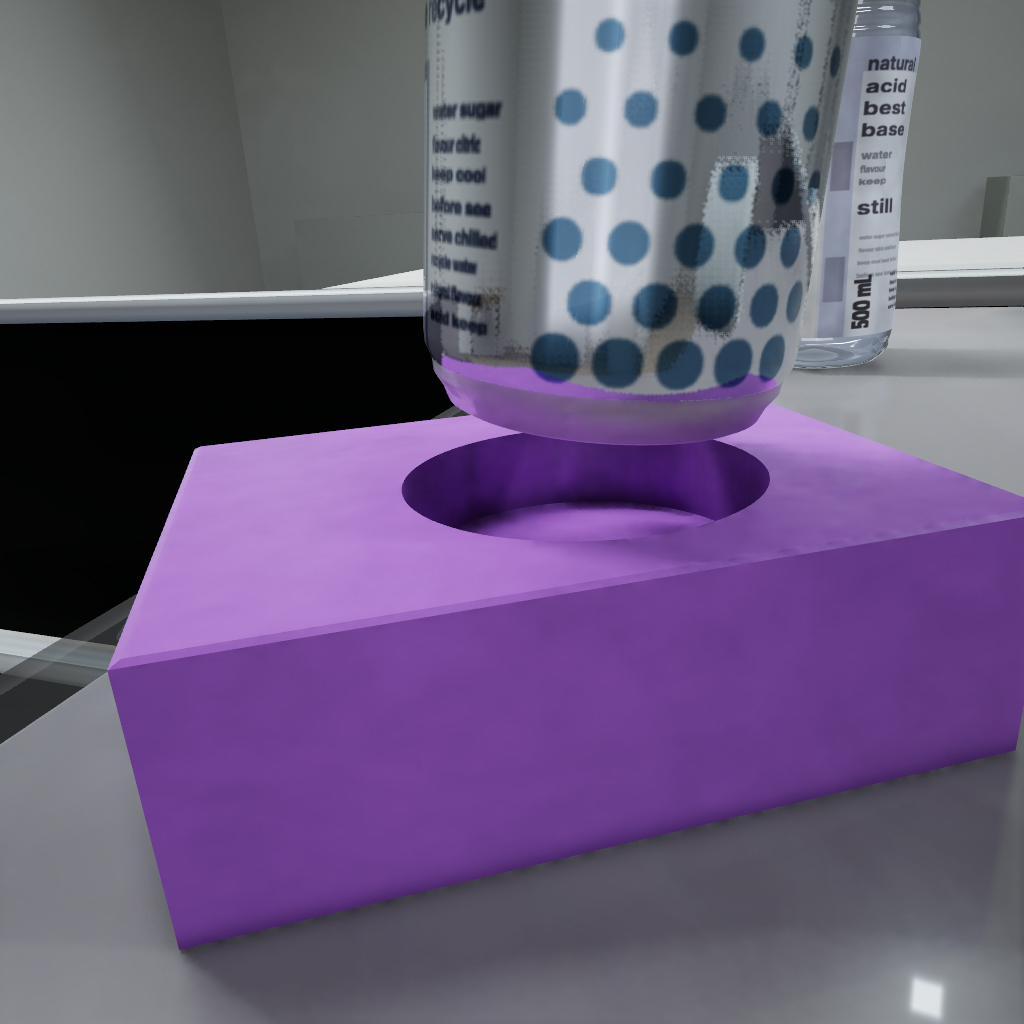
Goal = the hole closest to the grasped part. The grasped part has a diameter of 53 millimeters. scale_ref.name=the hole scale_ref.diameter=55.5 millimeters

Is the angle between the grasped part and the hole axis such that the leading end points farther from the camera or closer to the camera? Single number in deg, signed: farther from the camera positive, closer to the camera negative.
1

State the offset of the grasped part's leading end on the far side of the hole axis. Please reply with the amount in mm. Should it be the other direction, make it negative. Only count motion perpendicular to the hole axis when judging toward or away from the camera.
-0.1

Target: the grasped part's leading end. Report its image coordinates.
(601, 402)

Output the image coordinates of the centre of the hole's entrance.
(581, 473)

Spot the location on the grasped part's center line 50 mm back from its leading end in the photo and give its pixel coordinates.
(634, 18)

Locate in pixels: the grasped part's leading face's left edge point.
(447, 392)

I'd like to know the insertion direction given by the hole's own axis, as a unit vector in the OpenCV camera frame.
[0.06, 0.94, 0.34]

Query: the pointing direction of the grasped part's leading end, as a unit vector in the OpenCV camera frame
[-0.05, 0.93, 0.37]

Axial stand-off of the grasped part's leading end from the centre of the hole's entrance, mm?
11.0 mm

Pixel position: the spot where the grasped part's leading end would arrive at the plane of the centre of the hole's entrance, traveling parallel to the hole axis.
(602, 472)

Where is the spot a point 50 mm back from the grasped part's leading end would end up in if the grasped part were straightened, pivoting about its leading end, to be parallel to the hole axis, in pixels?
(593, 20)

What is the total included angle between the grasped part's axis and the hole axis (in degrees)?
6 deg
